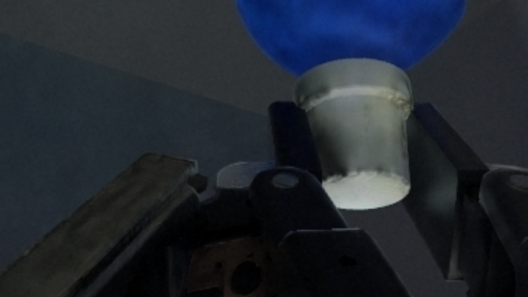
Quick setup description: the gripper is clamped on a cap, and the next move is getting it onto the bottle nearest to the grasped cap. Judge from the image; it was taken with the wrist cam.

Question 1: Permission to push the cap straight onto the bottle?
No. Swing the cap's rear end 7° left, pivoting on its leading end. Then guide it straight on.
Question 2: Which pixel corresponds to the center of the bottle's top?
(351, 73)
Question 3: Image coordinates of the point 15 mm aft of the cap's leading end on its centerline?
(356, 149)
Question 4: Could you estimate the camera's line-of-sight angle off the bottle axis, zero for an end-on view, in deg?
60°
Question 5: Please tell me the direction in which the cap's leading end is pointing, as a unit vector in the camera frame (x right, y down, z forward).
[0.05, -0.83, 0.55]
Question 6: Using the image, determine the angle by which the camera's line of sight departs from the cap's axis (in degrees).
60°
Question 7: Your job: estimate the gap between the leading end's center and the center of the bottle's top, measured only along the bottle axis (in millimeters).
3.7 mm
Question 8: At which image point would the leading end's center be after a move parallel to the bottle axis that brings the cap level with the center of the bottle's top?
(350, 73)
